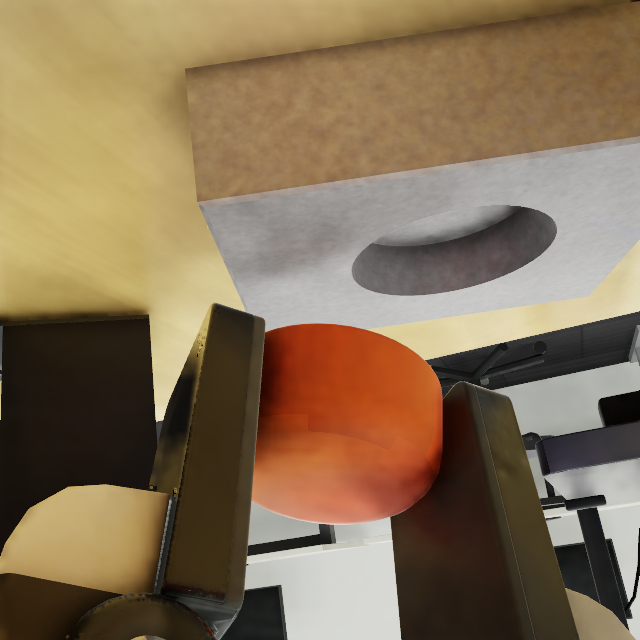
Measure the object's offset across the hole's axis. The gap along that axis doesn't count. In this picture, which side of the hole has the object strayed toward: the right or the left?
It has strayed toward the left.
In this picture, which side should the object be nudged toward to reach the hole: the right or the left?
It should be nudged toward the right.
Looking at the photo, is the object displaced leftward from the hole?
Yes
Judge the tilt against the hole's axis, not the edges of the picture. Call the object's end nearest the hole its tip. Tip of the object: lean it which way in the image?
Left
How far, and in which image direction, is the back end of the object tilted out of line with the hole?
10° to the left
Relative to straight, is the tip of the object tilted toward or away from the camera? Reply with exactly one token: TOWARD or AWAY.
AWAY
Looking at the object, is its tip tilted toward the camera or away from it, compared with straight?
away
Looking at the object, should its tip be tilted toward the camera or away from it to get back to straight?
toward
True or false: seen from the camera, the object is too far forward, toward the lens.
True
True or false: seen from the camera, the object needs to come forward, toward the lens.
False
